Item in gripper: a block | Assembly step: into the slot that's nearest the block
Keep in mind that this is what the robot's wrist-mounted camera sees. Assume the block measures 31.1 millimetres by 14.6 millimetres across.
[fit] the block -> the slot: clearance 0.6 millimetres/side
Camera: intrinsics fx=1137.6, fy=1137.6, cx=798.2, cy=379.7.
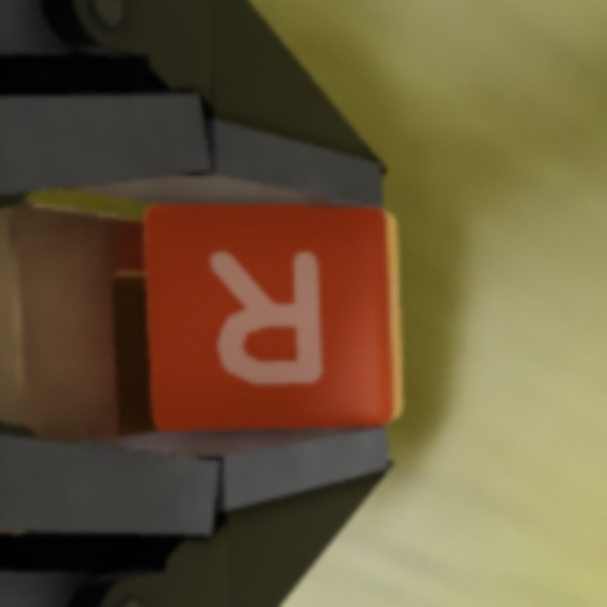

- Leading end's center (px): [160, 319]
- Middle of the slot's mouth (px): [149, 387]
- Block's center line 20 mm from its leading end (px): [314, 317]
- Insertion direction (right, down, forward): [-1.00, 0.01, -0.01]
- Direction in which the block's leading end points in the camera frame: [-0.98, 0.03, -0.22]
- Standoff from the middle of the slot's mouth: 2.9 mm
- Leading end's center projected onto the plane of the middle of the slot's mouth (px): [140, 319]
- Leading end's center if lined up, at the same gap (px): [169, 386]

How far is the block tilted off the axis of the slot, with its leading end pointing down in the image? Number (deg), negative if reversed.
+1

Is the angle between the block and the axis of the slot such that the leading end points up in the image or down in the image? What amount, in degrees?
1° down

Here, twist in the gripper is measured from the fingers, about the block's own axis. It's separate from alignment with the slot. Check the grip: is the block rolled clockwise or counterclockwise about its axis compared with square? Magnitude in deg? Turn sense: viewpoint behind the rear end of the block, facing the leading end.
0°

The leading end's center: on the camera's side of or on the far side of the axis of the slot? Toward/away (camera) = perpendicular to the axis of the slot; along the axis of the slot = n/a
Camera's side

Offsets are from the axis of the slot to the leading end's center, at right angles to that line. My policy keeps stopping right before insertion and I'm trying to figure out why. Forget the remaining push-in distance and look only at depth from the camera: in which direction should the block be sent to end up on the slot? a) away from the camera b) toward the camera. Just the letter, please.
a

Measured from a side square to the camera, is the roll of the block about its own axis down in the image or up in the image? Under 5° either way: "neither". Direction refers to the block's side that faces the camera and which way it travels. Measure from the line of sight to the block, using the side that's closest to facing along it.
neither

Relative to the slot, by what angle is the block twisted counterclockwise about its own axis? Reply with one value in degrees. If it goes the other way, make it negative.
0

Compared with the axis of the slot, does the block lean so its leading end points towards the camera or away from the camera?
Towards

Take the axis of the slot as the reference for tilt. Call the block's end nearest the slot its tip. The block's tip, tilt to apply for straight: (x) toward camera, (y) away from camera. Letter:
y
